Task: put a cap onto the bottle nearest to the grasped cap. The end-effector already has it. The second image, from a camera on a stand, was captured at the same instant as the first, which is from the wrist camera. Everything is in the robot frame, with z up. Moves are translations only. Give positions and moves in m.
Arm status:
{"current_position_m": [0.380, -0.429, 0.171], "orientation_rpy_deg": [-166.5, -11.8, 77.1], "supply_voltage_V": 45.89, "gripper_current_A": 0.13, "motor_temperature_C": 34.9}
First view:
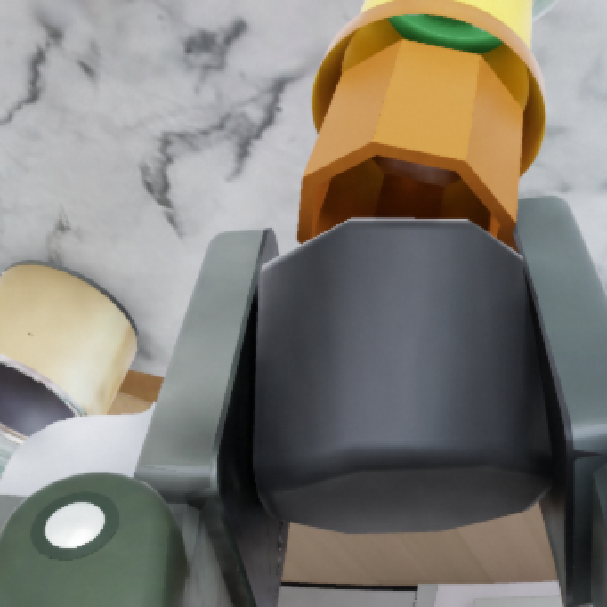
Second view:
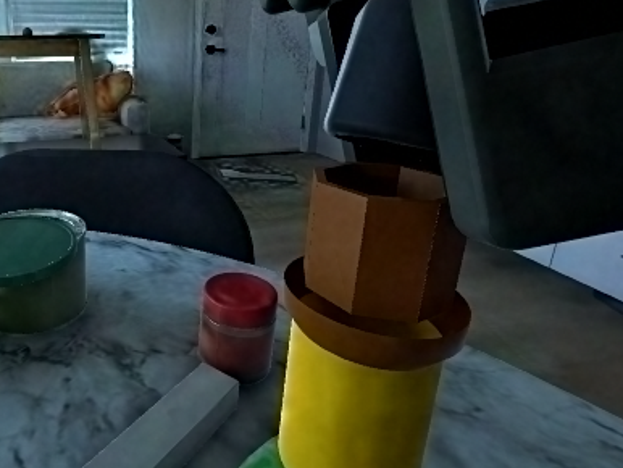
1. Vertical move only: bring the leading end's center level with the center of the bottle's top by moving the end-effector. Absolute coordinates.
[0.380, -0.429, 0.167]
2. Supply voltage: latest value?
45.89 V
